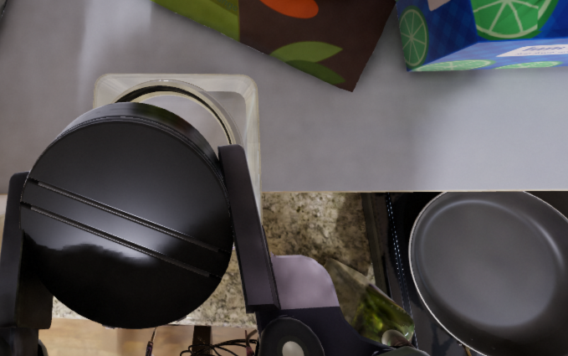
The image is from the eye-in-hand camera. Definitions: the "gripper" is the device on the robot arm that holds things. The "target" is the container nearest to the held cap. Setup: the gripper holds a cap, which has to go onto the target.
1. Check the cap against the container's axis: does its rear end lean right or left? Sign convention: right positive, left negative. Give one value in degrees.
3
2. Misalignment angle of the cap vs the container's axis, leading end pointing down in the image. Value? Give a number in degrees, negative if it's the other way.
-19
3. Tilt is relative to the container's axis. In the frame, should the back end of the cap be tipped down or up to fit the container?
up
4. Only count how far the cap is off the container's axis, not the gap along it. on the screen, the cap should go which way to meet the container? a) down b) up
b
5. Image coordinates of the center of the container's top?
(159, 157)
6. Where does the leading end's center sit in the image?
(131, 192)
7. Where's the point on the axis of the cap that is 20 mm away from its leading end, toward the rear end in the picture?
(121, 228)
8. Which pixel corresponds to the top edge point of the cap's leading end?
(127, 101)
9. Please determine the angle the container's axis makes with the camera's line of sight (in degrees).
7°
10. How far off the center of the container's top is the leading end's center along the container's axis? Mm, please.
Hard to tell when looking along the axis: roughly 9 to 24 mm. A side view would settle it.
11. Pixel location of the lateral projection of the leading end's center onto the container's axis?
(154, 158)
